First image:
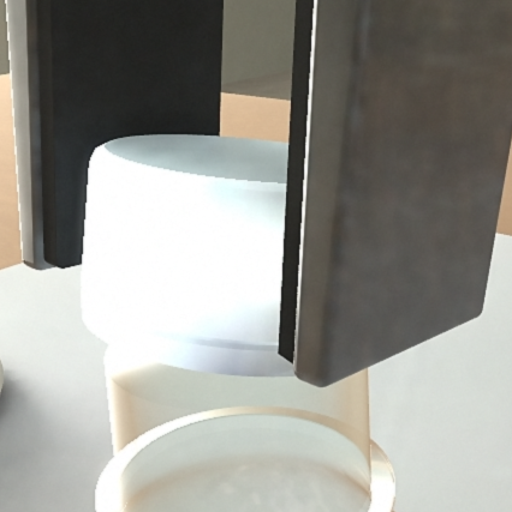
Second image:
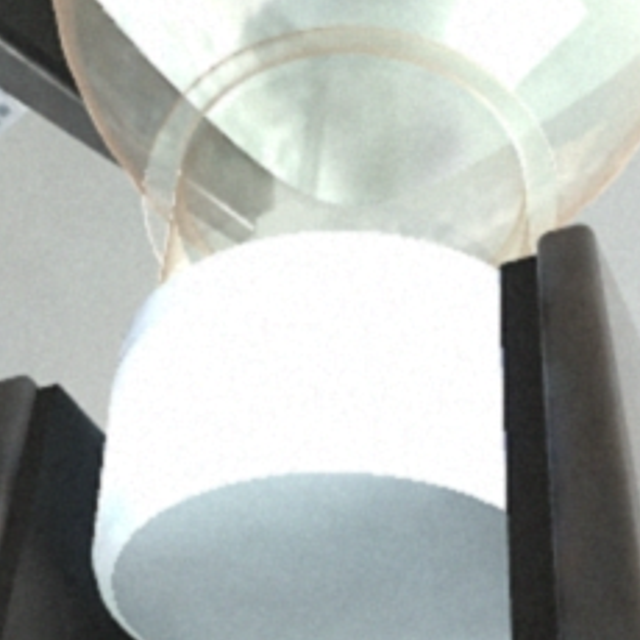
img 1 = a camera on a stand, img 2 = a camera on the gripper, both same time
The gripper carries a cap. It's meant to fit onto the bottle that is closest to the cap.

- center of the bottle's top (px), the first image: (235, 345)
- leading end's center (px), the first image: (233, 319)
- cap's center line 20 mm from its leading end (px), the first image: (248, 160)
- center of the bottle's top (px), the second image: (342, 352)
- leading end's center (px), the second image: (342, 380)
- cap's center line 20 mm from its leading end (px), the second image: (338, 592)
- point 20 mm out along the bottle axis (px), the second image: (331, 529)
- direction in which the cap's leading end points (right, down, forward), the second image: [0.03, -0.76, 0.65]
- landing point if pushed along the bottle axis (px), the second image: (344, 352)
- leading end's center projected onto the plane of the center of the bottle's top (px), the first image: (235, 344)

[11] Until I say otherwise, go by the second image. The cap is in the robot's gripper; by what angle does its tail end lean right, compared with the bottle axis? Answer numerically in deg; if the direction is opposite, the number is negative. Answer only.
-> 2

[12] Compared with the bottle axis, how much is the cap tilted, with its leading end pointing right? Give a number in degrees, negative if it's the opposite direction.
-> -2

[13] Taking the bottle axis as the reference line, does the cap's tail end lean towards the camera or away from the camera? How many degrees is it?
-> away, 10 deg

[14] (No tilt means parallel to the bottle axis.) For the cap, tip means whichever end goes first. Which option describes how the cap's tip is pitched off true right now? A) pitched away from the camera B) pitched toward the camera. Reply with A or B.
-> B

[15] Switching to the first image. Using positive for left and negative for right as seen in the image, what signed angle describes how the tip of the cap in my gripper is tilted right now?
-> 9°
